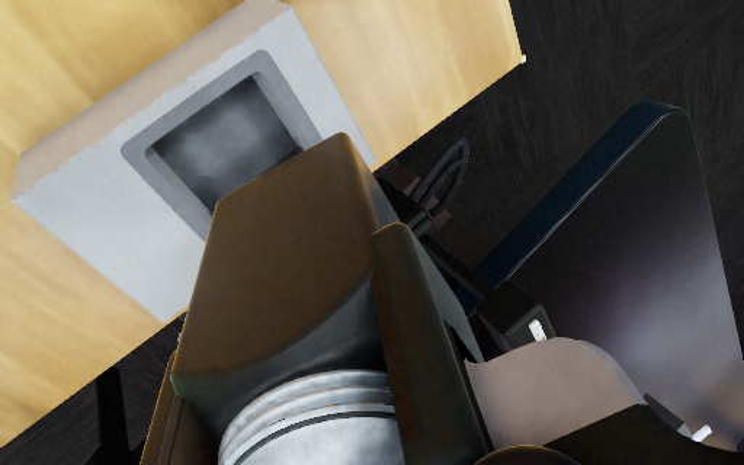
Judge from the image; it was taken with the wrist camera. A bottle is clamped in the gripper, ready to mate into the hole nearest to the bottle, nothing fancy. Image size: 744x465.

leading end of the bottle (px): [317, 221]
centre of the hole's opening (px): [243, 163]
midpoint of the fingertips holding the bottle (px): [319, 324]
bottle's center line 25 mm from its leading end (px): [324, 288]
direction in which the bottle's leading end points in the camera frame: [-0.14, -0.52, 0.84]
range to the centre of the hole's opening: 15.2 cm
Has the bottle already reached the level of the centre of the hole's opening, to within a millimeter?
no
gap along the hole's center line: 0.0428 m
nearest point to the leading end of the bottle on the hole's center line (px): [294, 227]
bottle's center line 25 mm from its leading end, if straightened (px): [366, 277]
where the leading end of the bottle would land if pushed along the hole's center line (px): [262, 159]
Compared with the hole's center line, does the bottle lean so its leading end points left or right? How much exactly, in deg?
right, 19°
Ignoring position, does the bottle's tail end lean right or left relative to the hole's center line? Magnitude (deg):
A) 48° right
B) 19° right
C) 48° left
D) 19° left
D
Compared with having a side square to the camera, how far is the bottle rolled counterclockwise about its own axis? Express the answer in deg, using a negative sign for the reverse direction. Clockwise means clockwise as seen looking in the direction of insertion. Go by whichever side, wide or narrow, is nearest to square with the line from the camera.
+26
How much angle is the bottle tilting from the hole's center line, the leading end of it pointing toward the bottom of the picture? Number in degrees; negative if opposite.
-2
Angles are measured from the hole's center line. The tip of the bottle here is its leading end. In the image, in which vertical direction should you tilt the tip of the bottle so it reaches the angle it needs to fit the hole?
Down
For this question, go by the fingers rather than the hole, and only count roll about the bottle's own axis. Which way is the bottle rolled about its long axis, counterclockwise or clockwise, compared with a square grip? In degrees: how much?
clockwise, 3°
